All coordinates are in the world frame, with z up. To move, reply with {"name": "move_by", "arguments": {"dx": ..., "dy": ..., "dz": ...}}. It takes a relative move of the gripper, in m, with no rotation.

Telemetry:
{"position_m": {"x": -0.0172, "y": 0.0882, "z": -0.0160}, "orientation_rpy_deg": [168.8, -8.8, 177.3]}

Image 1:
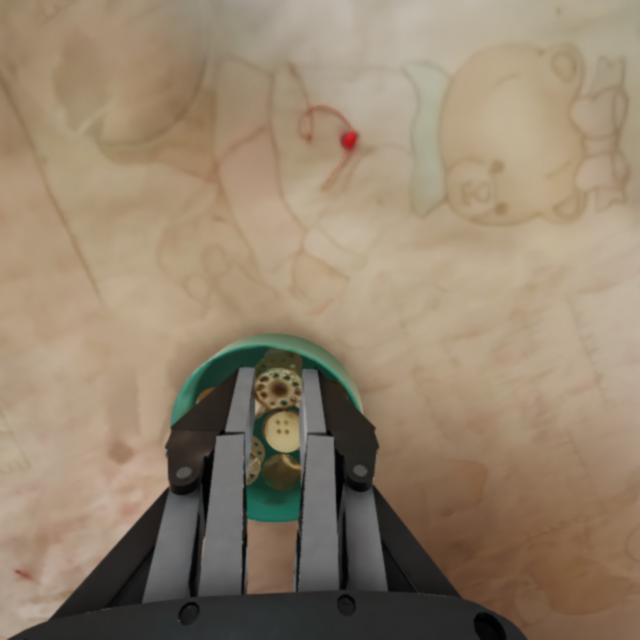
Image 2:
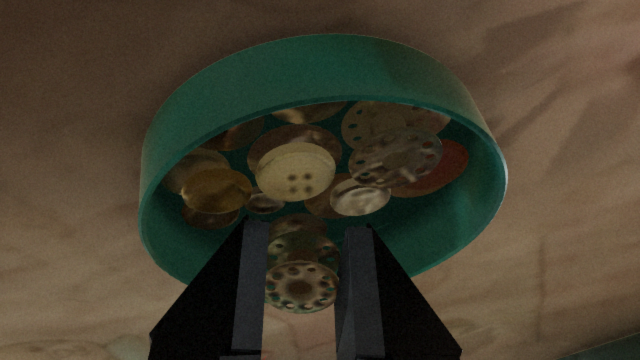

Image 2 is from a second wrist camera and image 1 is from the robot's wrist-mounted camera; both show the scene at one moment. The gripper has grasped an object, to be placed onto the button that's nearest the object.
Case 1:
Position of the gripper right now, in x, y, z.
{"x": -0.0172, "y": 0.0882, "z": -0.0160}
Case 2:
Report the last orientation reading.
[168.8, -8.8, 177.3]
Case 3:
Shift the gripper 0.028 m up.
{"name": "move_by", "arguments": {"dx": 0.0000, "dy": 0.0000, "dz": 0.0280}}
